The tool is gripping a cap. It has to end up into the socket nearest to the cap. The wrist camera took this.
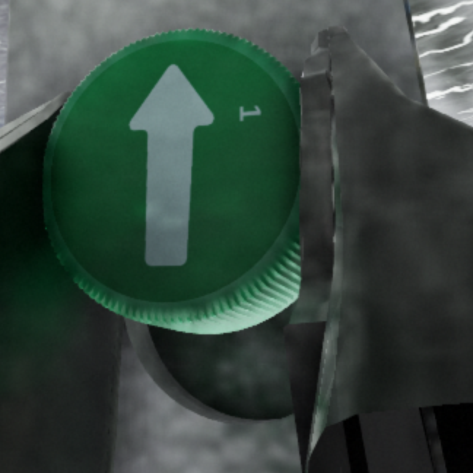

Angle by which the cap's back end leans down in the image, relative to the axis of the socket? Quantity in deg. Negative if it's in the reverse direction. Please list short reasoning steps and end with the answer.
Leading end at (209, 191)
10 mm back along its center line: (179, 169)
If it were straight, that would be at (178, 172)
The difference has a component of 2.9 px up in the image
At about 10.09 px/mm, that's 2.9 / 10.09 = 0.3 mm
Its back end leans asin(0.3 / 10) = 2° that way, so its leading end points down in the image
Final answer: -2
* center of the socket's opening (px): (237, 282)
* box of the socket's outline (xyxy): [121, 157, 366, 424]
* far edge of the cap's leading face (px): (101, 145)
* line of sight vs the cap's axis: 21°
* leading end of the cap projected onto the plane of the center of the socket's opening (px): (250, 215)
